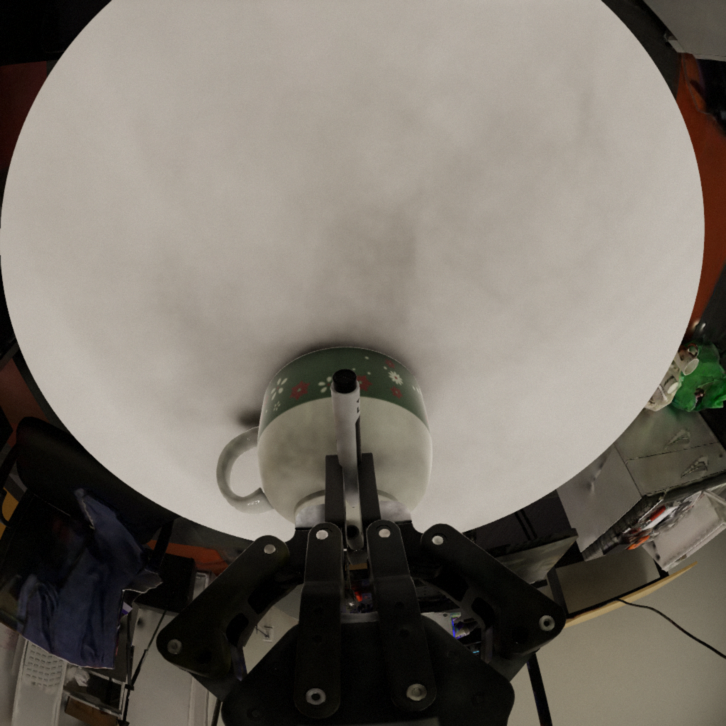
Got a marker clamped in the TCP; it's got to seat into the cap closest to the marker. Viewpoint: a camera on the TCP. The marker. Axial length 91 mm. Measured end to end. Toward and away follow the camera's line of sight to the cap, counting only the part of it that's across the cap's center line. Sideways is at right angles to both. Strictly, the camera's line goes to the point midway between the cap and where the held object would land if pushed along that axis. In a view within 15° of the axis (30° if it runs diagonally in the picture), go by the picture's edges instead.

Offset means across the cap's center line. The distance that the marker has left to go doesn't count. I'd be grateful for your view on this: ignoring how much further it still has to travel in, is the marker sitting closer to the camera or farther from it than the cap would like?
closer
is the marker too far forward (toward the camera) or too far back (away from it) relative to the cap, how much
too far forward, 4 mm
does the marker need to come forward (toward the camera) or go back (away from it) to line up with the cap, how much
back, 4 mm
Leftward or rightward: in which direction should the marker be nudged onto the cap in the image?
Leftward
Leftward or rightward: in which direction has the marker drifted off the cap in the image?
Rightward
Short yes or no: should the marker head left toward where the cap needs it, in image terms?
Yes
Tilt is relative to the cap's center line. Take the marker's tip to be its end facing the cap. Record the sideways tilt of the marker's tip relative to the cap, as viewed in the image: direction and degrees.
Left, 8.6°
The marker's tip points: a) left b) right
a
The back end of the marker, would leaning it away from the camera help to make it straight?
Yes
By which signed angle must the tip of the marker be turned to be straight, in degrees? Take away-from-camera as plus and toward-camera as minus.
-3.9°
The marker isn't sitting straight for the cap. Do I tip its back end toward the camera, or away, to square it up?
Away
